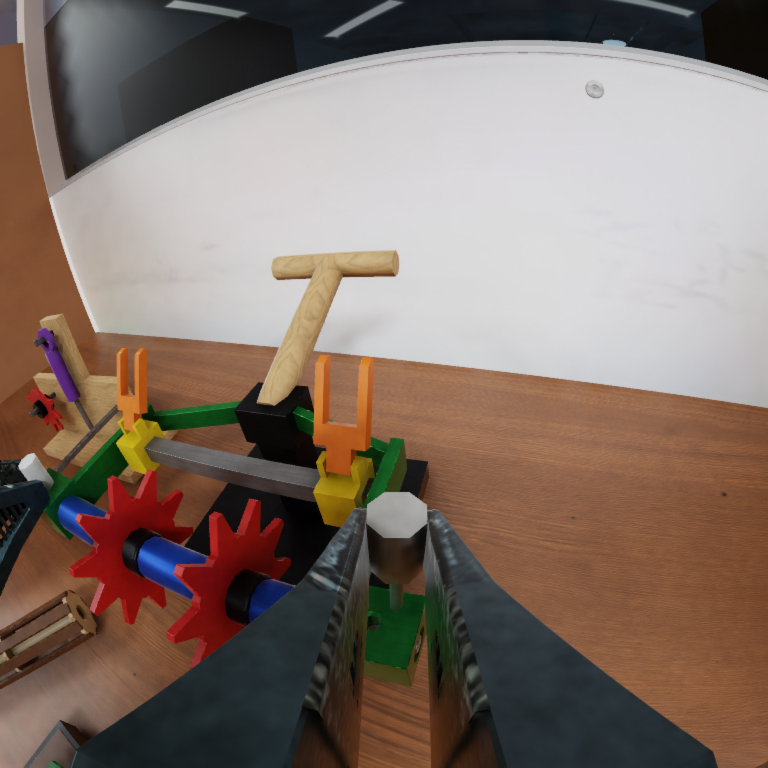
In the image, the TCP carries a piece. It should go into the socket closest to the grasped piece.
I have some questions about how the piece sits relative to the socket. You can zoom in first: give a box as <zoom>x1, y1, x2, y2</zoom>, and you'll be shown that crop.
<zoom>340, 560, 460, 680</zoom>
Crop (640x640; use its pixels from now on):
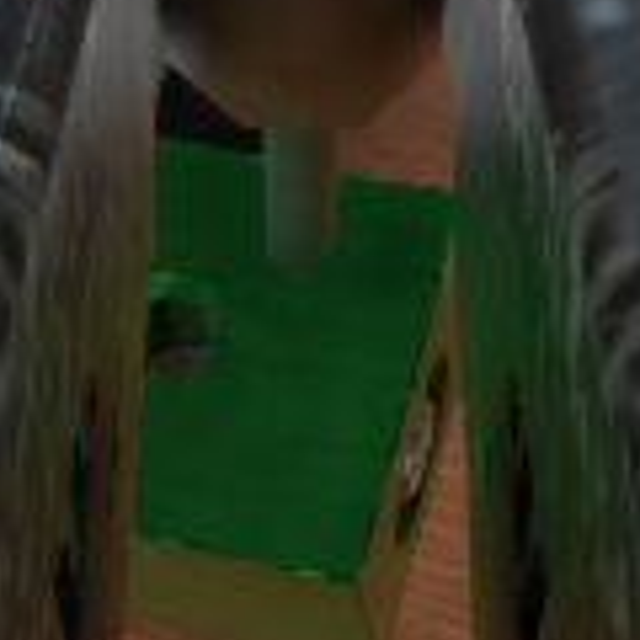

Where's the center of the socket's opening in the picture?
[165, 330]

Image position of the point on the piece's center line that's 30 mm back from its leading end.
[302, 32]

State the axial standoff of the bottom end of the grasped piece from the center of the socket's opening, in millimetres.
2.3 mm

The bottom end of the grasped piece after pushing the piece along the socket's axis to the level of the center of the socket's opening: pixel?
[304, 279]

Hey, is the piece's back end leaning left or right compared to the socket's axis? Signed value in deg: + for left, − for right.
-4.9

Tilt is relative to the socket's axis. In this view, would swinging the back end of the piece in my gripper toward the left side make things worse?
No

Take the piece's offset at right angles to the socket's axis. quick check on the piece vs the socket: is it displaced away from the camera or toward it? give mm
away from the camera, 1.0 mm

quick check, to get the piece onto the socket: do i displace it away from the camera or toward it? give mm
toward the camera, 1.0 mm

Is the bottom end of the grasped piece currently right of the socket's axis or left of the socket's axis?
Right

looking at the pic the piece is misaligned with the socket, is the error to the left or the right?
to the right
